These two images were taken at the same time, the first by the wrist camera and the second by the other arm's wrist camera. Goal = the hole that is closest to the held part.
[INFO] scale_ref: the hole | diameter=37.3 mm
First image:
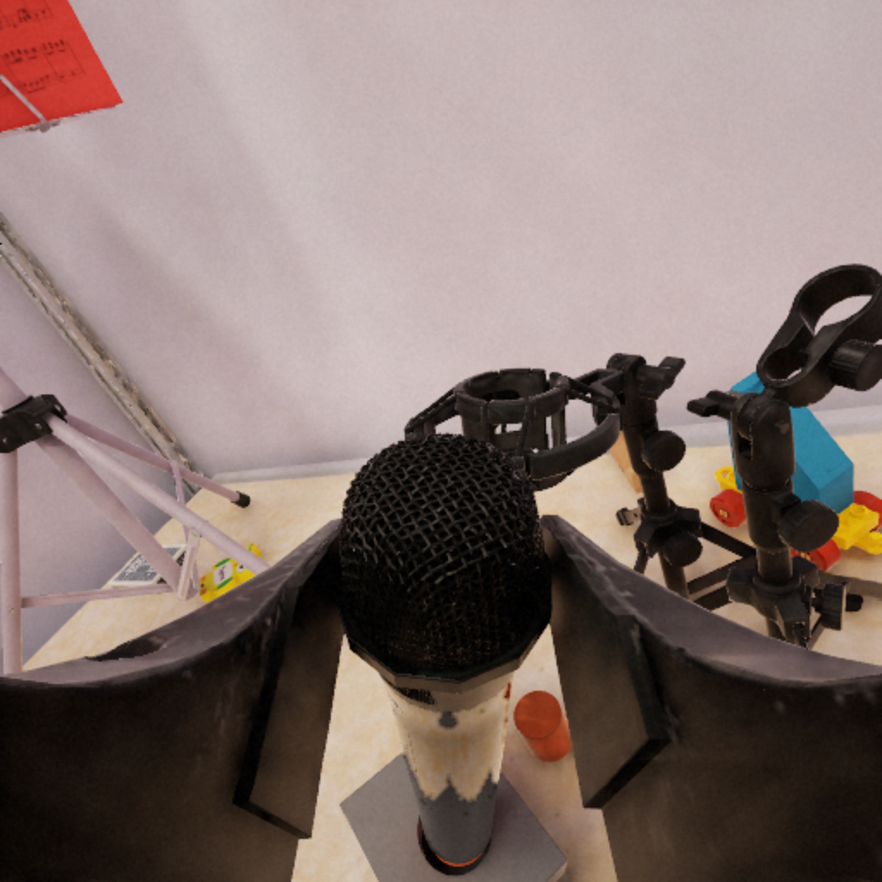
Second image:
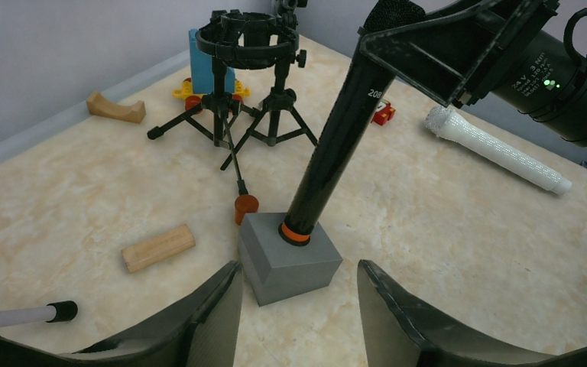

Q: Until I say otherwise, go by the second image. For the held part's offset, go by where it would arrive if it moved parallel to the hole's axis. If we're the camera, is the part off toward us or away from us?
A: away from us

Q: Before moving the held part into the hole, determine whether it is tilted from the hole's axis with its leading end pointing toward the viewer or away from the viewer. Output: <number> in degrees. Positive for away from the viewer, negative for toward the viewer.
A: -3.6

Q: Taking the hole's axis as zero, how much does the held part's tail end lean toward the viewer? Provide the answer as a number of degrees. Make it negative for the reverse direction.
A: -3.6

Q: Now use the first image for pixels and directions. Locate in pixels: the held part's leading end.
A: (457, 827)

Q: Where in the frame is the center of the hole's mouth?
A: (454, 828)

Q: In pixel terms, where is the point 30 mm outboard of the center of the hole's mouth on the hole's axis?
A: (448, 810)

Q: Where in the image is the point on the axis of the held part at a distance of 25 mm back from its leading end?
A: (456, 812)

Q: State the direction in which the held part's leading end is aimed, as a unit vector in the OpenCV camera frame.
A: [0.04, 0.75, 0.66]

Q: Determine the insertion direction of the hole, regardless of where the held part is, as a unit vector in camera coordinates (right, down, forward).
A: [0.10, 0.74, 0.66]

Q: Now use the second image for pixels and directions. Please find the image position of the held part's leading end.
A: (294, 231)

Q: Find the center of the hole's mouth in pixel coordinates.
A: (294, 233)

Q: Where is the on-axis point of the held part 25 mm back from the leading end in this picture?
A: (303, 214)

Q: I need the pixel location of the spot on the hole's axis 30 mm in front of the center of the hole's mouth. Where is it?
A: (304, 213)

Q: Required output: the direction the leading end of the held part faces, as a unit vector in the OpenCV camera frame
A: [-0.36, 0.81, 0.47]

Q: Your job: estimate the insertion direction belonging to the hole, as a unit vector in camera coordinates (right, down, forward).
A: [-0.36, 0.77, 0.52]

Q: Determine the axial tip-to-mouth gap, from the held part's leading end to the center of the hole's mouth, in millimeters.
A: 1 mm

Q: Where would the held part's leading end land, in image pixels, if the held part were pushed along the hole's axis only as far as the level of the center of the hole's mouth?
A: (294, 232)

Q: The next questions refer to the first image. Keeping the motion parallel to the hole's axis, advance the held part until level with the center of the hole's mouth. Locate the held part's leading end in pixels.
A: (457, 827)

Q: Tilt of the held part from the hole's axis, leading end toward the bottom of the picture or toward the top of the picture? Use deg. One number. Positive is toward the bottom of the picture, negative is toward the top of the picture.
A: 0.5
